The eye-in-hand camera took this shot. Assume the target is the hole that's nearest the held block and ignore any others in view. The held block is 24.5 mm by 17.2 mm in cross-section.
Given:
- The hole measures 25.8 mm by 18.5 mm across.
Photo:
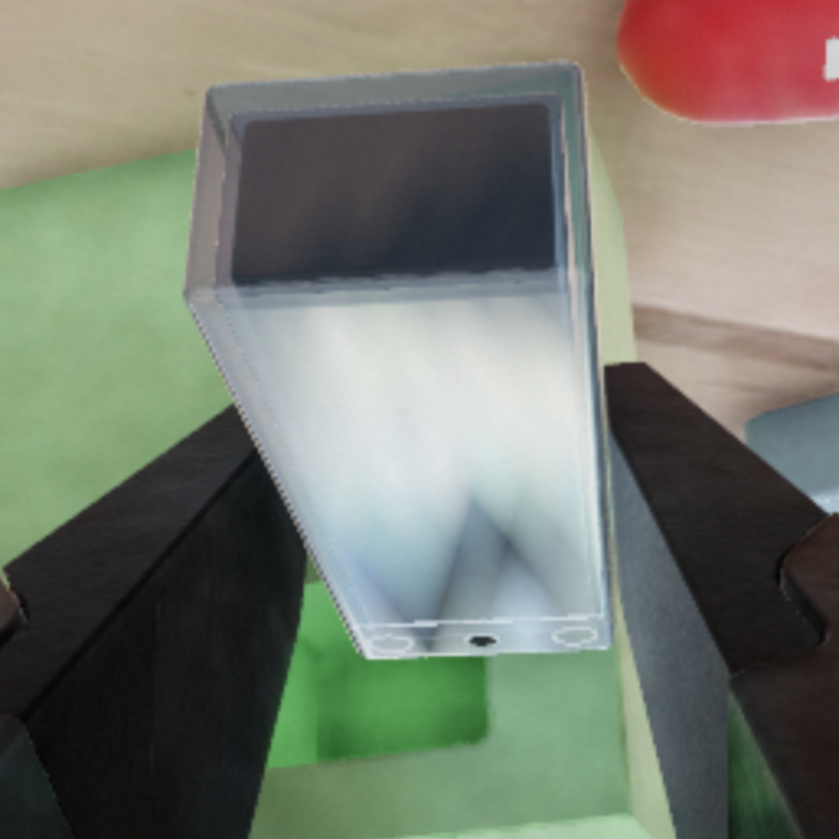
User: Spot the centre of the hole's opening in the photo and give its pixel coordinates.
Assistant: (359, 664)

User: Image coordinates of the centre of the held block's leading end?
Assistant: (486, 574)

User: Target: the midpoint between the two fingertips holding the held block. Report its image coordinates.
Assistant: (451, 397)

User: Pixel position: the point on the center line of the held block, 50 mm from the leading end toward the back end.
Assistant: (417, 296)

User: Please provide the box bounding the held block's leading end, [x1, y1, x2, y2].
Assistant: [359, 489, 616, 663]

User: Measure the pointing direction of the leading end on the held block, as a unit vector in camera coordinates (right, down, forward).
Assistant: [0.08, 0.48, 0.88]

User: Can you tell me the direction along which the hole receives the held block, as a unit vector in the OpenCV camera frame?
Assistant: [0.26, 0.43, 0.87]

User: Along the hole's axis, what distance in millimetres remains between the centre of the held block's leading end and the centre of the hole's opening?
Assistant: 3 mm

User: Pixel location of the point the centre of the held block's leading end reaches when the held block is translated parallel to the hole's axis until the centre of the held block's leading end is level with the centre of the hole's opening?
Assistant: (493, 583)

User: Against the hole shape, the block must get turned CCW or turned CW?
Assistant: CCW

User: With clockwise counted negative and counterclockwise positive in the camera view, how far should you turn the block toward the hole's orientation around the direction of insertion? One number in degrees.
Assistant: +1.7°

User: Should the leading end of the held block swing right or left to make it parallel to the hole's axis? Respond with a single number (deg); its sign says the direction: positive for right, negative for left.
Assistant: 10.2

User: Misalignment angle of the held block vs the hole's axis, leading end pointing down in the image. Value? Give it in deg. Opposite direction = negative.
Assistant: 2.0

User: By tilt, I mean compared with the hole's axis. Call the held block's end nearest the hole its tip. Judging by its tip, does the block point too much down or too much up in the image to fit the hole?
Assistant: down

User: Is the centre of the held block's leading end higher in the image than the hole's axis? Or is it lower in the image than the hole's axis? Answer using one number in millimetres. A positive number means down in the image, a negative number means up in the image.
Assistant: -7

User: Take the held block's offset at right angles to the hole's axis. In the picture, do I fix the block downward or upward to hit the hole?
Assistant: Fix it downward in the picture.

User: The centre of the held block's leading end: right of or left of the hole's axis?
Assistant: right

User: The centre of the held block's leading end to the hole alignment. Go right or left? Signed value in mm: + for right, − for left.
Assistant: -14

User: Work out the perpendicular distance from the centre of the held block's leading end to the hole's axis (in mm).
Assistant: 15 mm
